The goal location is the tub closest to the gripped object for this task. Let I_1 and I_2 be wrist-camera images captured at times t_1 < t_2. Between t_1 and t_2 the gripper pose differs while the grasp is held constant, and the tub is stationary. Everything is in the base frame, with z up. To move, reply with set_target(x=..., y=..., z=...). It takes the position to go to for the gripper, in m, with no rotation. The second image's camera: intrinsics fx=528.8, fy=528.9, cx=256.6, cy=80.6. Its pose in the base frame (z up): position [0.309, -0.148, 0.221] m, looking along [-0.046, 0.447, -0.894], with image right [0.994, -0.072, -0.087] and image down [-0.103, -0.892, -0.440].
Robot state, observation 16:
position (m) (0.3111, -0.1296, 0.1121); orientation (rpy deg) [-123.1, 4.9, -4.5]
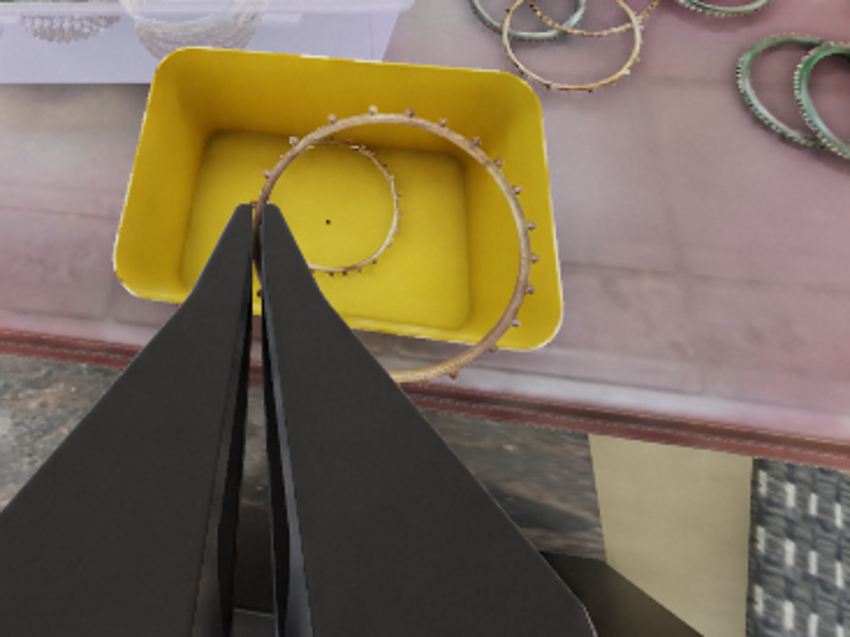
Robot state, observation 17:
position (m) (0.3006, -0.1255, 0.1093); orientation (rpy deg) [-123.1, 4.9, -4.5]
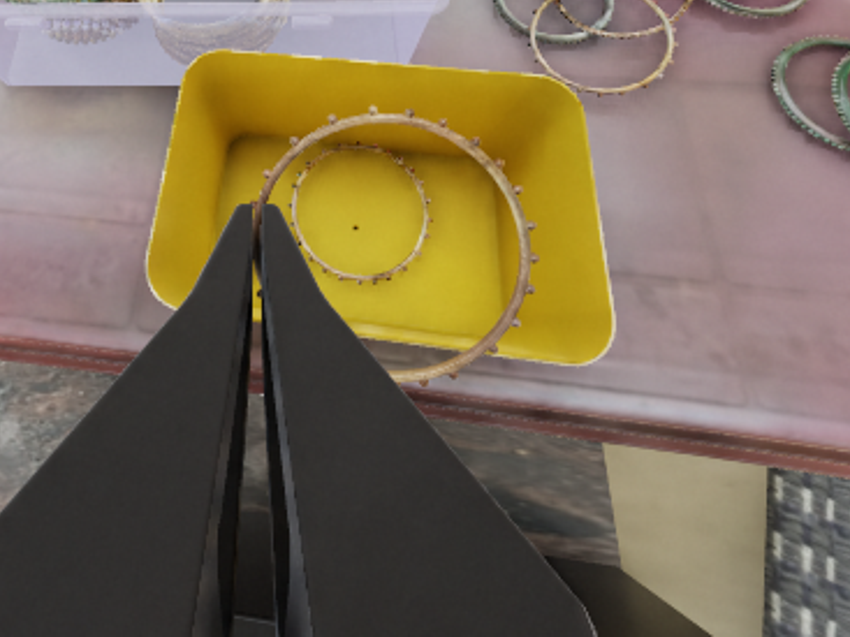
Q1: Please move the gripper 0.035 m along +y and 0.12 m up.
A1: set_target(x=0.3006, y=-0.0905, z=0.2293)
